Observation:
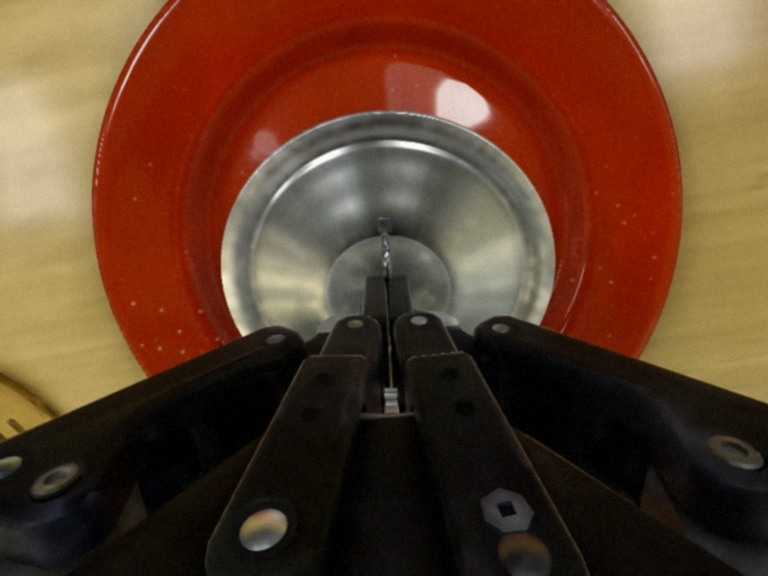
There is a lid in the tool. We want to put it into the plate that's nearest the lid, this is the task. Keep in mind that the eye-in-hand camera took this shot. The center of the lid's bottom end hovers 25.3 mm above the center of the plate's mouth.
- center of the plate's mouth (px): (386, 243)
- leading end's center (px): (387, 283)
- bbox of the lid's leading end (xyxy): [243, 132, 531, 392]
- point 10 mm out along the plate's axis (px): (386, 245)
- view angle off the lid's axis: 27°
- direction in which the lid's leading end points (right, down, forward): [-0.01, -0.46, 0.89]
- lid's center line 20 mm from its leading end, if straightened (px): (387, 294)
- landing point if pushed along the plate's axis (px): (387, 273)
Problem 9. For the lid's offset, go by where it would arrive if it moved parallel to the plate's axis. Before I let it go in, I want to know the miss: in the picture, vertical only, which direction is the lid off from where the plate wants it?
Down
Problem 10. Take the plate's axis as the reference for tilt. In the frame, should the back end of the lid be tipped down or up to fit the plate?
up
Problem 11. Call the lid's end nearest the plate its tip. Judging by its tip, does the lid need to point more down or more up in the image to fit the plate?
down
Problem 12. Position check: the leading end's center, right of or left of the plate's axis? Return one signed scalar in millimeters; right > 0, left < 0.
0.2
